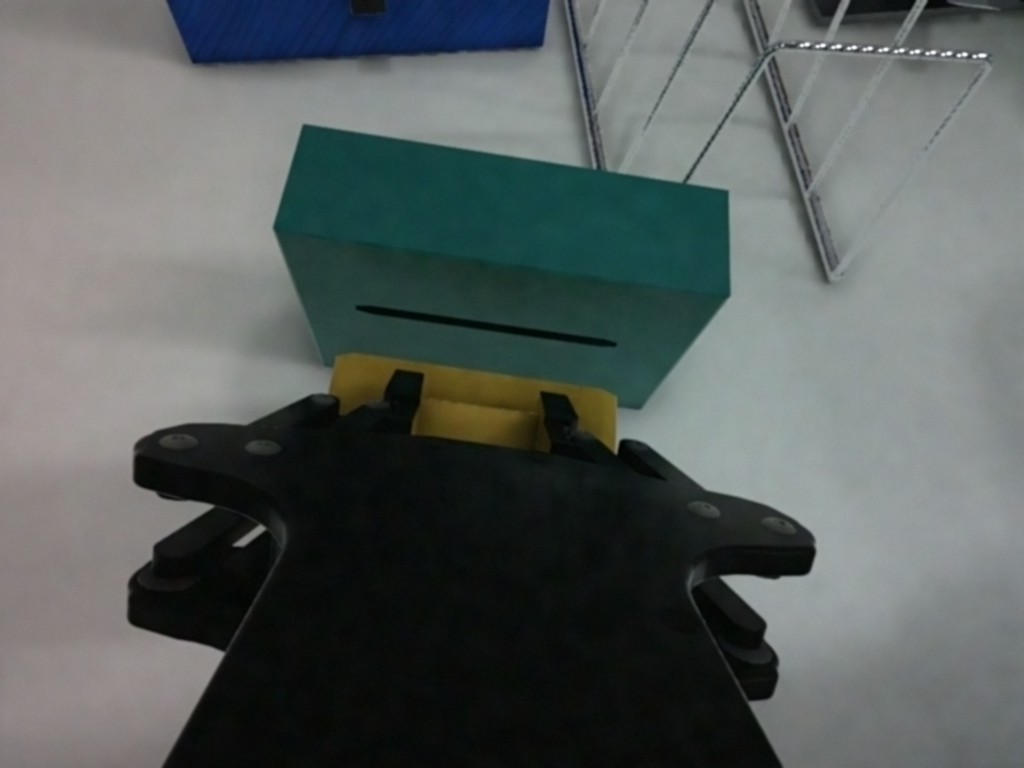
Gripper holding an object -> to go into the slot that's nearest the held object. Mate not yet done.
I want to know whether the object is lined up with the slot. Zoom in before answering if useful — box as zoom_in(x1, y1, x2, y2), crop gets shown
zoom_in(230, 30, 810, 610)
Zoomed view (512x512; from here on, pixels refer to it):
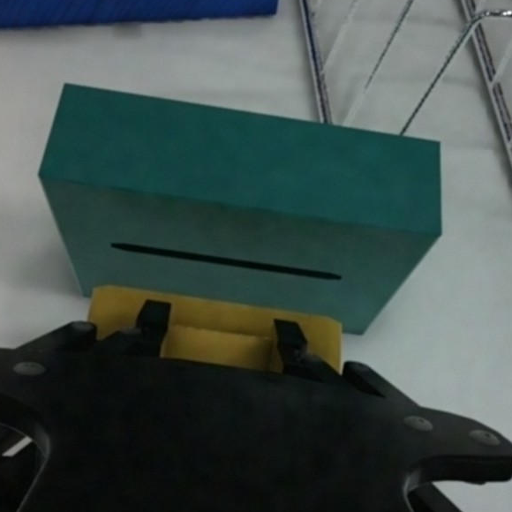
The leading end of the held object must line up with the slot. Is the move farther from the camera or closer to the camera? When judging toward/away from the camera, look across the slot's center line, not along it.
farther
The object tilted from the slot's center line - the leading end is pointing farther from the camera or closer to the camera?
farther
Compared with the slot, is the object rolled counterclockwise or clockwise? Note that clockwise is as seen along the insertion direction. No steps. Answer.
clockwise
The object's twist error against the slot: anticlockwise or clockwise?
The twist error is clockwise.
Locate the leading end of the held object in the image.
[220, 304]
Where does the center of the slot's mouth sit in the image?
[227, 261]
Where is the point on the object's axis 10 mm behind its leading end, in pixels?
[216, 335]
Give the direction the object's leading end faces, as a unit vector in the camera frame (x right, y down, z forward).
[0.09, -0.88, 0.46]
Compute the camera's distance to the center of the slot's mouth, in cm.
19.1 cm
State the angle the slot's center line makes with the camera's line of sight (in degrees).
63
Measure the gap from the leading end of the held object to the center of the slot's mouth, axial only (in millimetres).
17.6
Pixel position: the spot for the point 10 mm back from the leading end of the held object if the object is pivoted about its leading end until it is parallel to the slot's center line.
[215, 336]
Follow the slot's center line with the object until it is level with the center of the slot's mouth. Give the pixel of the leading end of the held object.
[227, 250]
